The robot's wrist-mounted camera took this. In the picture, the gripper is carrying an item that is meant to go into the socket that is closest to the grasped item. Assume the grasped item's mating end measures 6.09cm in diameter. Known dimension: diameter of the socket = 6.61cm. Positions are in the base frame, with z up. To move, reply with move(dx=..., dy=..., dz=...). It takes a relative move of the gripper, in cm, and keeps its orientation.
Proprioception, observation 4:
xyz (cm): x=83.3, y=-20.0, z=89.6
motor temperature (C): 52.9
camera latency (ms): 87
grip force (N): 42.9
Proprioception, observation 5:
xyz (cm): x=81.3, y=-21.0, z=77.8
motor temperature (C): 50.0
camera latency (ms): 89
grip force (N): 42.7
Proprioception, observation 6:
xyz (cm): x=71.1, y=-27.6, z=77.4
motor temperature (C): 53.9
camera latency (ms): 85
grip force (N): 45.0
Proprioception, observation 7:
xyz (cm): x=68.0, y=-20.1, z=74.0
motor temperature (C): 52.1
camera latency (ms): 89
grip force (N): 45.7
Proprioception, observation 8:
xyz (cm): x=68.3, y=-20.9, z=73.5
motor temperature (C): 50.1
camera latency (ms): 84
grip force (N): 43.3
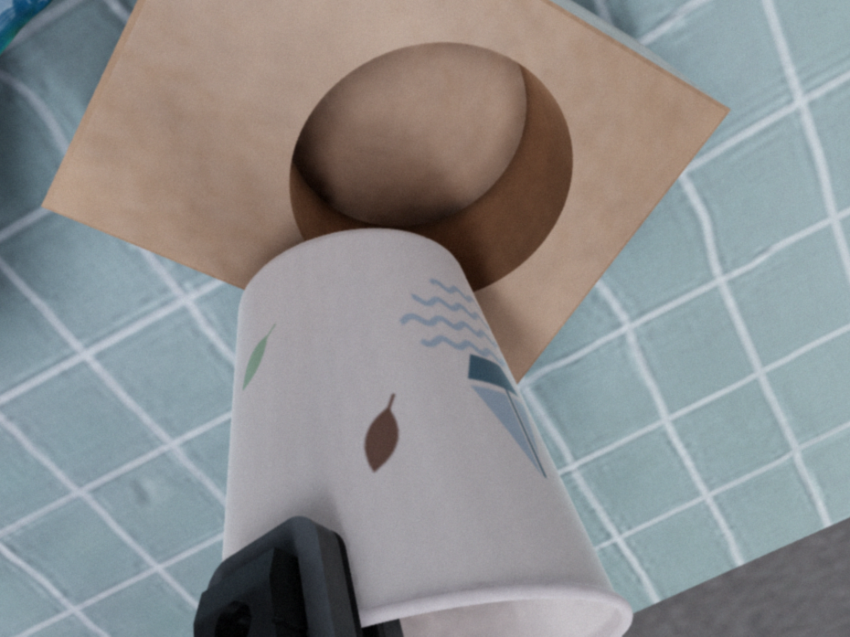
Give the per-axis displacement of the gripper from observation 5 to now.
x=-13.0, y=0.1, z=-4.3

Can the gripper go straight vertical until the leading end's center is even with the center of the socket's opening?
move(dx=0.0, dy=0.0, dz=-1.2)

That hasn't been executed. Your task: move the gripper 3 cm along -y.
move(dx=0.0, dy=-3.0, dz=0.0)
